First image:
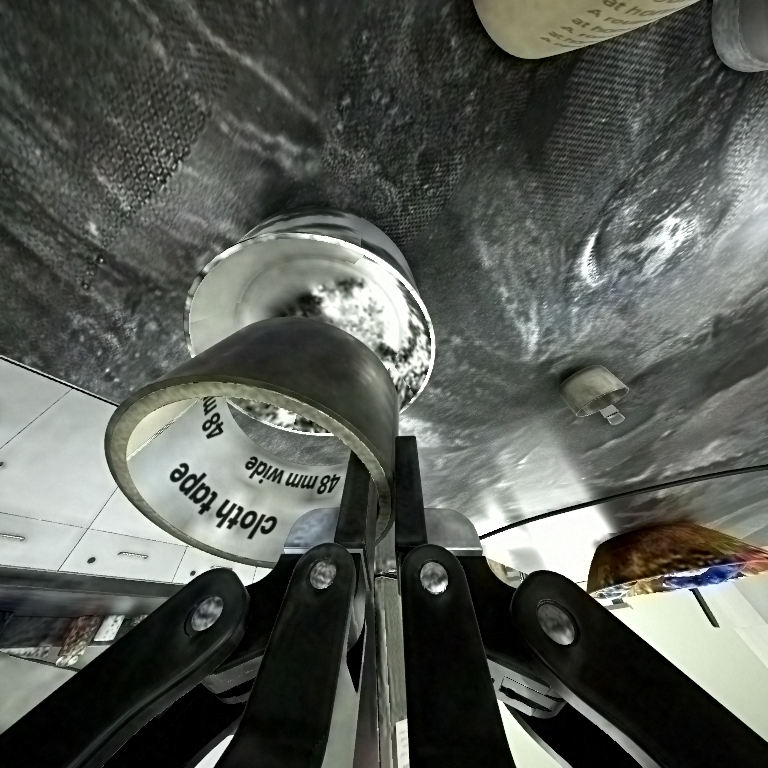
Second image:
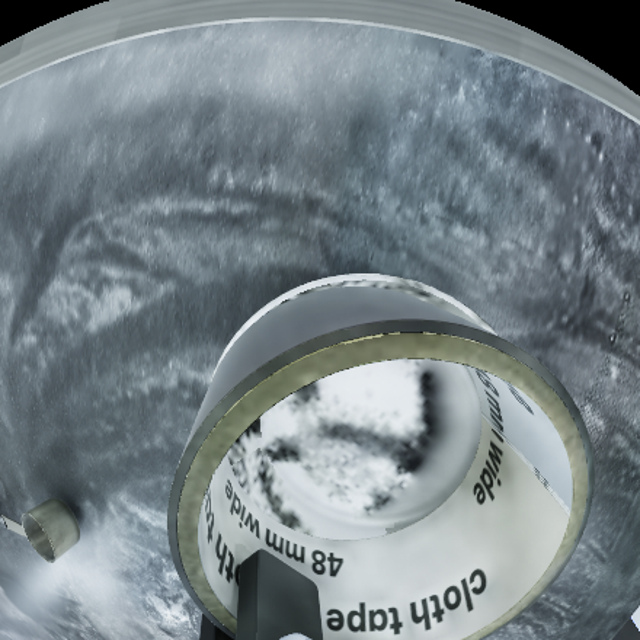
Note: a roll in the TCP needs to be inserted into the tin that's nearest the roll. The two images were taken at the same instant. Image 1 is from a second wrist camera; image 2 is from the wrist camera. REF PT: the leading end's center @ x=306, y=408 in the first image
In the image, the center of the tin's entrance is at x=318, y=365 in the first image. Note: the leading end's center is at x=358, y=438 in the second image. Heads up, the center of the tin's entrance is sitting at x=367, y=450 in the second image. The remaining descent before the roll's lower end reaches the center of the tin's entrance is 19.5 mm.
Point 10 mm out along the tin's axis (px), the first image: x=316, y=378
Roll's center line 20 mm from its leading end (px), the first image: x=291, y=436
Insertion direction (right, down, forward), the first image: [-0.07, -0.67, 0.74]
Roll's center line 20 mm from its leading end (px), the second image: x=372, y=474
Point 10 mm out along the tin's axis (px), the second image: x=366, y=461
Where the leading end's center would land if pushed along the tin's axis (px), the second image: x=361, y=418
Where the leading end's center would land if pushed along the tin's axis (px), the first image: x=312, y=381
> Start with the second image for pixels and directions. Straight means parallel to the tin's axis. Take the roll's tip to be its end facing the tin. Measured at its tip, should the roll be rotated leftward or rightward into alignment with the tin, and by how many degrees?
Rightward, 14°
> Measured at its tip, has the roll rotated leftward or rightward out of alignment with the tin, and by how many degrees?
Leftward, 14°
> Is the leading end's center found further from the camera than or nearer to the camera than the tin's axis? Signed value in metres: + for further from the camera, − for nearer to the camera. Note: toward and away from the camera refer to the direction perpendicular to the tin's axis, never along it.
-0.0111
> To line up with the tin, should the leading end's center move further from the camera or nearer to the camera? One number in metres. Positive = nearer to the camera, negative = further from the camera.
-0.0111
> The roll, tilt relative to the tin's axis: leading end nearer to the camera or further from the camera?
Nearer
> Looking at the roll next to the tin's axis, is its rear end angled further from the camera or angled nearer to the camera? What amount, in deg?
Further, 5°
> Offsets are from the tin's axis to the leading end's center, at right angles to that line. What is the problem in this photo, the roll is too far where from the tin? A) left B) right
A
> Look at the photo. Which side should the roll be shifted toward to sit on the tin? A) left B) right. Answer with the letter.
B
